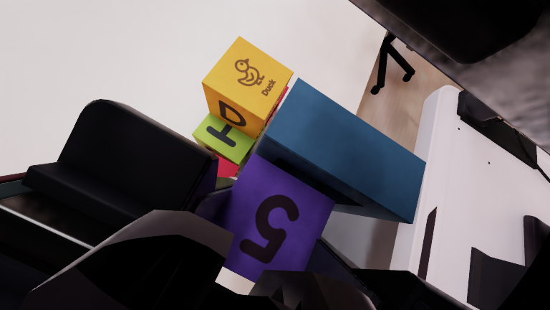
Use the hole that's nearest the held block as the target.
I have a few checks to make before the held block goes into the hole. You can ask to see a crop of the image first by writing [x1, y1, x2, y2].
[170, 90, 390, 310]
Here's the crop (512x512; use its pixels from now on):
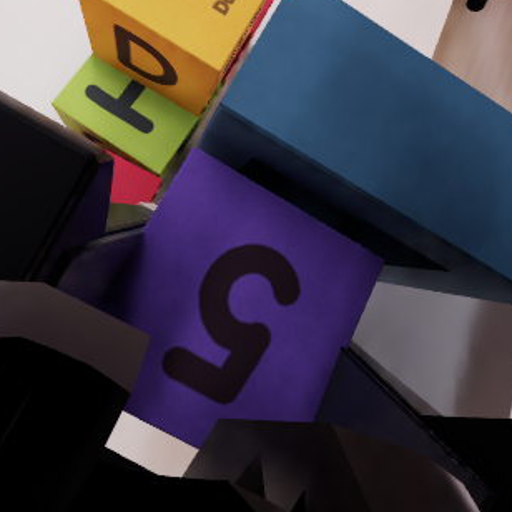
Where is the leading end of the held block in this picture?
(264, 206)
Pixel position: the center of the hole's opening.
(309, 221)
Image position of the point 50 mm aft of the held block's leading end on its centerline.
(170, 382)
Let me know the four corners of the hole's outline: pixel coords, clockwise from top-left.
(214, 186), (256, 155), (451, 271), (342, 261)
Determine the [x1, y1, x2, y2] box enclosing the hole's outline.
[214, 155, 451, 271]
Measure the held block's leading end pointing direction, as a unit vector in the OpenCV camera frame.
[0.48, -0.85, 0.23]
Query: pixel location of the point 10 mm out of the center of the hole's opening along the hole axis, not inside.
(294, 254)
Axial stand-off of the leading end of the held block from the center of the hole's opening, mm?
2 mm
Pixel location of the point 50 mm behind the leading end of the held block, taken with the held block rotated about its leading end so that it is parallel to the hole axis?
(171, 389)
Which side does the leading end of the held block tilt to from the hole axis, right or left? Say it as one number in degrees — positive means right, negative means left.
1
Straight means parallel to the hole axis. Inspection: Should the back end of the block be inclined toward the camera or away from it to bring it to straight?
The back end should be inclined 4° toward the camera.
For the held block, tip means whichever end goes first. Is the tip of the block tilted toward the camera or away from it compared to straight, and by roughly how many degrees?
Toward the camera, 4°
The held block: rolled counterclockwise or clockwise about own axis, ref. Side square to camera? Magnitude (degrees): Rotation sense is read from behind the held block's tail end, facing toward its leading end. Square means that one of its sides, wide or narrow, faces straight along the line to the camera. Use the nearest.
Clockwise, 12 degrees
